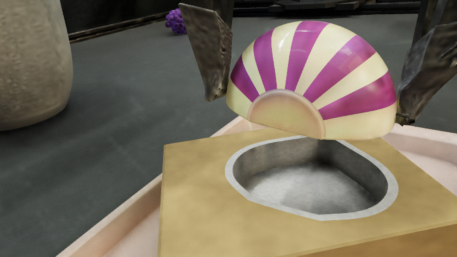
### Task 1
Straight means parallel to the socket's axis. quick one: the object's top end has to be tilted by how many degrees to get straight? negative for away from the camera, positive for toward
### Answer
+2°

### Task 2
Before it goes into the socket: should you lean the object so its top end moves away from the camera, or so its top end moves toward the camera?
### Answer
toward

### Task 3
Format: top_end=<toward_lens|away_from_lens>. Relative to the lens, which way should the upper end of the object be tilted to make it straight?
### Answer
top_end=toward_lens

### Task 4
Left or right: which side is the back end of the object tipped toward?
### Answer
Right

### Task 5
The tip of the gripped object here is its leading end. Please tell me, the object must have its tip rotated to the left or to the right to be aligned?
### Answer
To the right.
